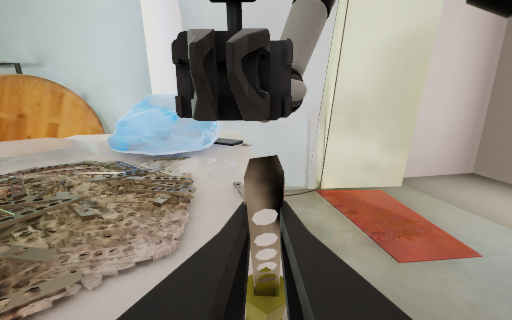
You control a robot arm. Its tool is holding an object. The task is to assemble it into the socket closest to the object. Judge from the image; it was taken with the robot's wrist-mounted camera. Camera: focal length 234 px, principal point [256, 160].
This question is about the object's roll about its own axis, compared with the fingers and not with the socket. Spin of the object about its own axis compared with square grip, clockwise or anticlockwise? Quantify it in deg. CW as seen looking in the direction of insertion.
anticlockwise, 10°
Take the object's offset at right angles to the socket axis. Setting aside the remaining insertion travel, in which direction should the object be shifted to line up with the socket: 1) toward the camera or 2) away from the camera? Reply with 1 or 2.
1
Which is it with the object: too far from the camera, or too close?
Too far from the camera, 2 mm.
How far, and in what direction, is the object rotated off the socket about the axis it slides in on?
11 degrees counterclockwise
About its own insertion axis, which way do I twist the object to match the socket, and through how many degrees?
Clockwise, through 11 degrees.
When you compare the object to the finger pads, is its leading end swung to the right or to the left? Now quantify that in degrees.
0°
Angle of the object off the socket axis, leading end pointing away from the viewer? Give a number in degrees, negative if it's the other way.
0
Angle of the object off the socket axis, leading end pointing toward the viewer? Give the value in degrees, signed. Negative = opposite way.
0
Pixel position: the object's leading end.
[266, 284]
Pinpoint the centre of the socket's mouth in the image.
[266, 288]
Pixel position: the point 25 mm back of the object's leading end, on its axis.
[265, 266]
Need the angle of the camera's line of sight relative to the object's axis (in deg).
23°
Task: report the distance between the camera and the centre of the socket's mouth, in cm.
18.8 cm
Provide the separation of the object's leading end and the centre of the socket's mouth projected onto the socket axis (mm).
3 mm
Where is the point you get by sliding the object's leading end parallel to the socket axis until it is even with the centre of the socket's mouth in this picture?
[266, 286]
